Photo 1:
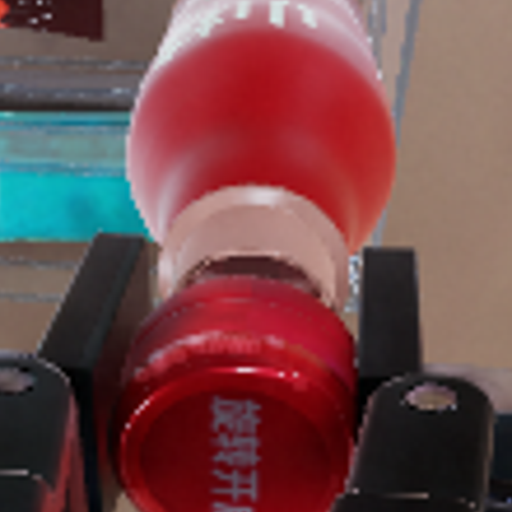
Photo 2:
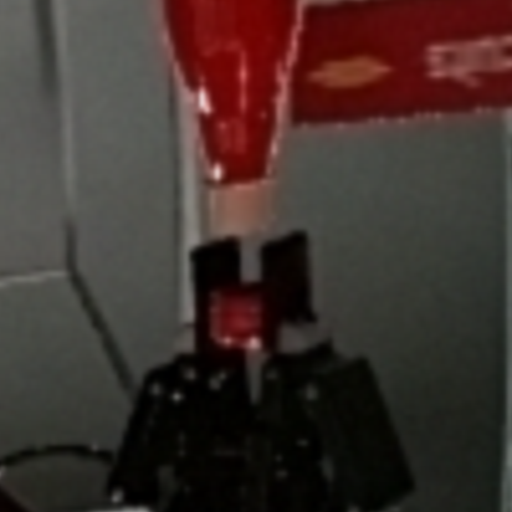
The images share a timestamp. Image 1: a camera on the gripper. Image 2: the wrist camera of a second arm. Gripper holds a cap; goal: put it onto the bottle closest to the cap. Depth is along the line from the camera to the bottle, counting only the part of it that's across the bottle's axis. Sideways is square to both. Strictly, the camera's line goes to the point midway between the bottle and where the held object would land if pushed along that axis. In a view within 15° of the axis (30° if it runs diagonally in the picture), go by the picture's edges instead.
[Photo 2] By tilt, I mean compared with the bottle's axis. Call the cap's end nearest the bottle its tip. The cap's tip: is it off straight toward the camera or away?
Away, by 3°.
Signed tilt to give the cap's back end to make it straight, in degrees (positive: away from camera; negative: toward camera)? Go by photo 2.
+3°
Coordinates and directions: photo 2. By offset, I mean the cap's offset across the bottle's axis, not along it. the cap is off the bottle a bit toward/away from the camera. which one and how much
away, 3.5 mm
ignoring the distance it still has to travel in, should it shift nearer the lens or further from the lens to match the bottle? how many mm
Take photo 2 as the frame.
nearer the lens, 3.5 mm
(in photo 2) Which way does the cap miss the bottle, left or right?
right
